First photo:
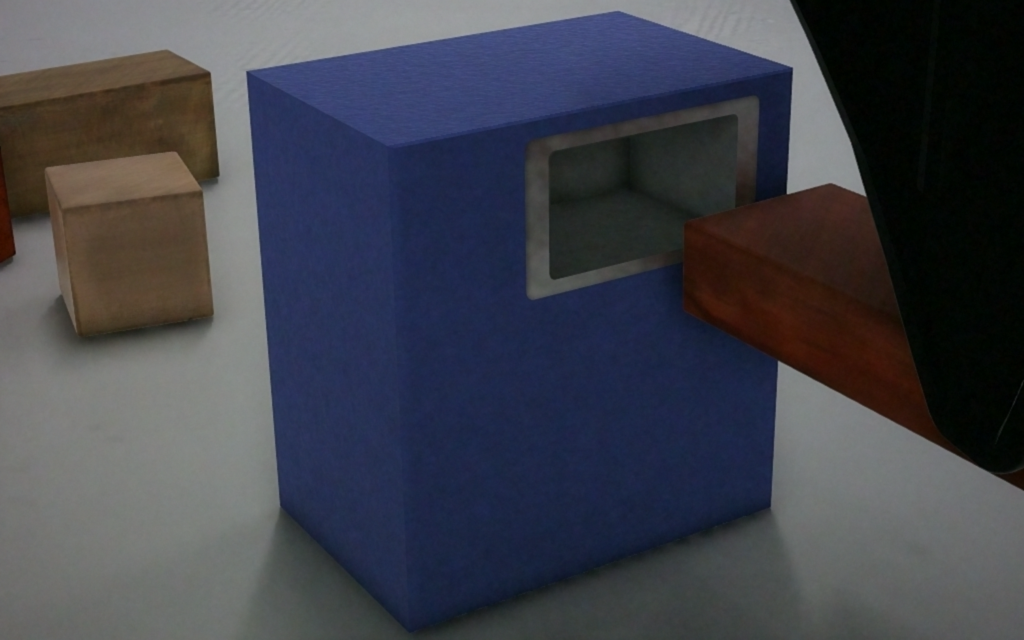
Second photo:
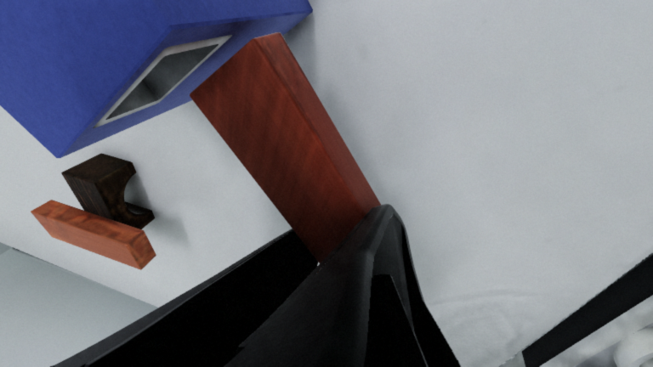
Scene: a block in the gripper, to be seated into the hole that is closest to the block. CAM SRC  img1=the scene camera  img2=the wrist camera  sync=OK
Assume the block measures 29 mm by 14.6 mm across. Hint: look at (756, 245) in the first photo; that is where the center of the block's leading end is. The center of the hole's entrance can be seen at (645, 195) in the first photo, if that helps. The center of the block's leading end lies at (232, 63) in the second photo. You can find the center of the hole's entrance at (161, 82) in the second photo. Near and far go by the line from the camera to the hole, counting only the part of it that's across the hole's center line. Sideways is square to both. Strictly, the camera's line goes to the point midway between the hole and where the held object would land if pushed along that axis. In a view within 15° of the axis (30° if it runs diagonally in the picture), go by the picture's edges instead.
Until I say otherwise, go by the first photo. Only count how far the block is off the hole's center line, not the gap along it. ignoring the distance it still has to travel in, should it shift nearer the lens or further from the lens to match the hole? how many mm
nearer the lens, 19 mm
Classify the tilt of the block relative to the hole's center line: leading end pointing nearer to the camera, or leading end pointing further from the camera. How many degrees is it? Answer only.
Nearer, 0.3°
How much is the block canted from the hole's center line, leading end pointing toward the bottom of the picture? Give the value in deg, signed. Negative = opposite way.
+0.1
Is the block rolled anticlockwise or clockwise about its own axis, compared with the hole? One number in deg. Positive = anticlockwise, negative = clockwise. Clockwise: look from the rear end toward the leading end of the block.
+1.2
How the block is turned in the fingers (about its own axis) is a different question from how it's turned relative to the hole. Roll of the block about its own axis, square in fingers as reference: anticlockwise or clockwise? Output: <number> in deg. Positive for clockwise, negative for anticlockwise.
-1.4
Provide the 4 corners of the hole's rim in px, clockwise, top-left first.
(548, 151), (738, 112), (733, 235), (549, 281)
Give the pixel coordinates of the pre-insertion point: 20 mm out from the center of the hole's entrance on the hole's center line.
(730, 234)
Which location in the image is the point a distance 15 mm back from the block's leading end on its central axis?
(823, 275)
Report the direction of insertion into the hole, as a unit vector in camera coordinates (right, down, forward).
[-0.53, -0.33, 0.78]
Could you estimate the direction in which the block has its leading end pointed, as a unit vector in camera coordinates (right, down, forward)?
[-0.53, -0.33, 0.78]
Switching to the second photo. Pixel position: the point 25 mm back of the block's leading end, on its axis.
(283, 138)
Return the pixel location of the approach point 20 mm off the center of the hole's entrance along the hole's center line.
(209, 142)
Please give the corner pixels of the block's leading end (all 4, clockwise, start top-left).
(187, 95), (252, 37), (280, 30), (218, 81)
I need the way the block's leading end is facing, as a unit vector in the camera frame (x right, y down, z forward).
[-0.51, -0.78, -0.36]
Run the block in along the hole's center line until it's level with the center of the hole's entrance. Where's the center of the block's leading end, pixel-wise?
(219, 43)
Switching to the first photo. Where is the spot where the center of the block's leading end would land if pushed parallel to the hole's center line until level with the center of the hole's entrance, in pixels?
(733, 234)
